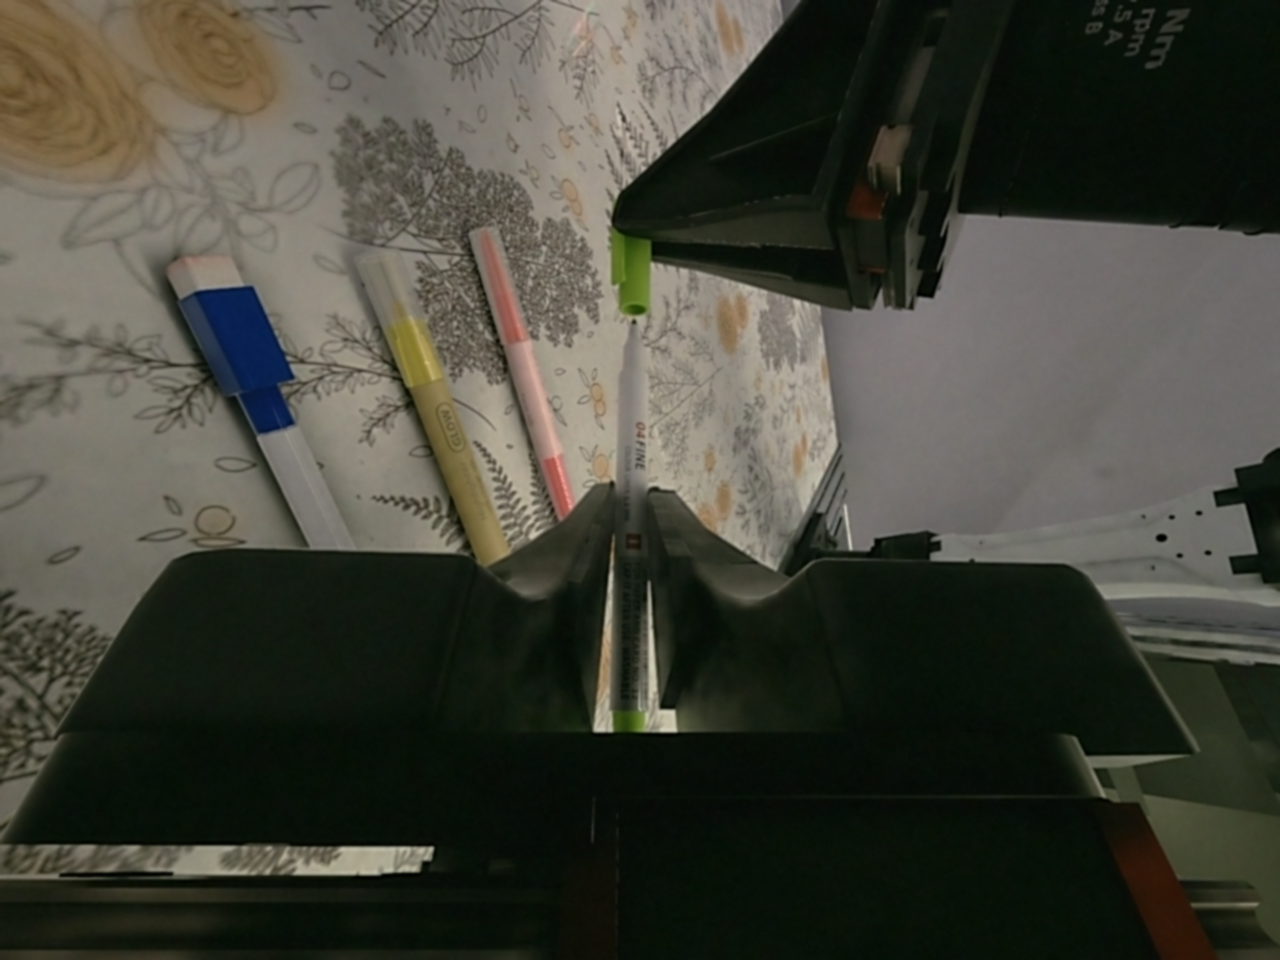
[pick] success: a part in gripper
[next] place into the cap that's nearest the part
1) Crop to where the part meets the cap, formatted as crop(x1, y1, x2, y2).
crop(540, 280, 690, 430)
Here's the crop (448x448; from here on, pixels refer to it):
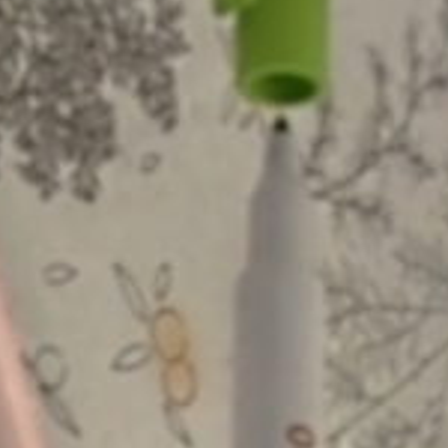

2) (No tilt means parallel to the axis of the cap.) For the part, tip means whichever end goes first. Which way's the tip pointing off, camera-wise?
Away from the camera.

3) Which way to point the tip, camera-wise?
Toward the camera.

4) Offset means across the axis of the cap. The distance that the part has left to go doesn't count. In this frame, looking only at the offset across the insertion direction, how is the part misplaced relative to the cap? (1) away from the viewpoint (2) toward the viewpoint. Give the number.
2

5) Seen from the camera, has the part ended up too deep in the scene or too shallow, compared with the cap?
Too shallow
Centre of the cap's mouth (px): (282, 87)
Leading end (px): (281, 116)
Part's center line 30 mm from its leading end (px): (278, 336)
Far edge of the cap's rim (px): (281, 102)
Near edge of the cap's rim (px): (282, 72)
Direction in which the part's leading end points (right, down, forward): [0.01, -0.93, 0.37]
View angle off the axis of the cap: 66 deg
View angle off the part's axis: 51 deg
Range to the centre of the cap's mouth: 19.0 cm
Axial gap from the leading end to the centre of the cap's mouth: 4.3 mm
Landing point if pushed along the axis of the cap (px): (281, 81)
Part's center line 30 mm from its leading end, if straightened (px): (279, 365)
